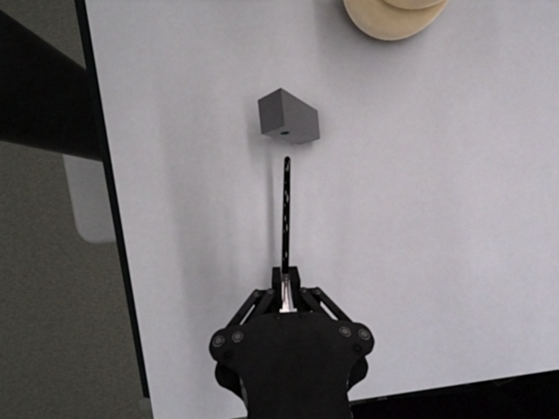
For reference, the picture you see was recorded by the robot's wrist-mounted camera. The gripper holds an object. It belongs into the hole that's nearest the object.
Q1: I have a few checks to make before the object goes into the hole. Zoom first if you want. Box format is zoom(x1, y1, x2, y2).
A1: zoom(240, 100, 340, 200)
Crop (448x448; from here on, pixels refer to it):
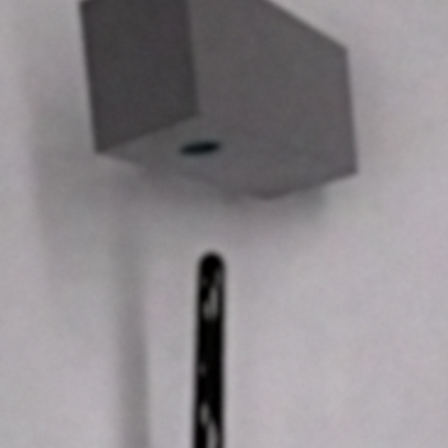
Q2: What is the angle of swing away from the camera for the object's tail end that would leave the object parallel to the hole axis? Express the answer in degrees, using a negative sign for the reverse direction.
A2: -1
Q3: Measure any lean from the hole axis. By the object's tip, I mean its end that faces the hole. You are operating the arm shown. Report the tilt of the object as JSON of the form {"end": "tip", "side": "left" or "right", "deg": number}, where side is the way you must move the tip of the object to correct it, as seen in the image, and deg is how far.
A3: {"end": "tip", "side": "left", "deg": 7}
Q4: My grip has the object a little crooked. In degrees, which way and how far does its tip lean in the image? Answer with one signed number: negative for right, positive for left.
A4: -7°
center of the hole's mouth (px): (200, 148)
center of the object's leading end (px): (211, 251)
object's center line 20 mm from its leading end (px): (209, 359)
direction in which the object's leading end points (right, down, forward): [0.01, -1.00, -0.09]
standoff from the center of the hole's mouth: 19 mm
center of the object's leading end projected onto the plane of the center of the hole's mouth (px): (201, 149)
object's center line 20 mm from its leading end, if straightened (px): (222, 359)
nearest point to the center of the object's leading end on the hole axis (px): (210, 251)
